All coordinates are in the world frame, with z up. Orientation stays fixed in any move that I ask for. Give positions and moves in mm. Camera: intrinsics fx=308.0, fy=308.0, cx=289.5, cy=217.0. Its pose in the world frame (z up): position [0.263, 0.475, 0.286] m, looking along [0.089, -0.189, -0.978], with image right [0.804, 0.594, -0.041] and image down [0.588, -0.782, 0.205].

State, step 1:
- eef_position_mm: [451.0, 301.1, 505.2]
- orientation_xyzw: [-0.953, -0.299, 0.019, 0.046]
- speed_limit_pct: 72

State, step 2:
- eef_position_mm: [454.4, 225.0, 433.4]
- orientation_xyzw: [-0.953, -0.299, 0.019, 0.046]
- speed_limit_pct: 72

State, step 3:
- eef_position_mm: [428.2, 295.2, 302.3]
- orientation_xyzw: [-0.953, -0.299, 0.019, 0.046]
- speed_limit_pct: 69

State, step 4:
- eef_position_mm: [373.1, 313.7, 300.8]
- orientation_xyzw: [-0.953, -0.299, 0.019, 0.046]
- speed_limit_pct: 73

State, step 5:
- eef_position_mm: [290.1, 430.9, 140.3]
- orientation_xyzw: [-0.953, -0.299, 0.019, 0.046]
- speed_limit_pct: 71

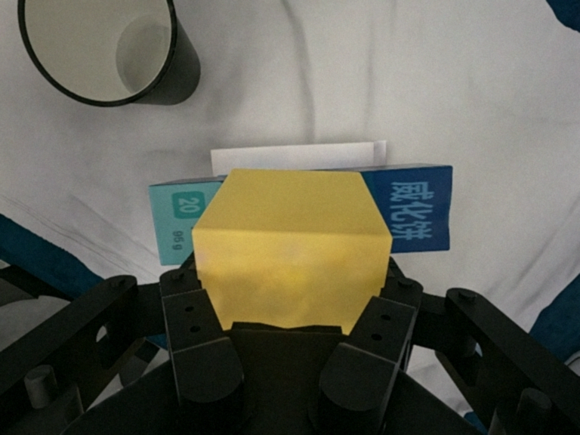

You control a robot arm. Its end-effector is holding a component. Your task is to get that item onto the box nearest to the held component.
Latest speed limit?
71%
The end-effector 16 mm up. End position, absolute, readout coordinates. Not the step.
[290.1, 430.9, 156.3]
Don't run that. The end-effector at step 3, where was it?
[428.2, 295.2, 302.3]
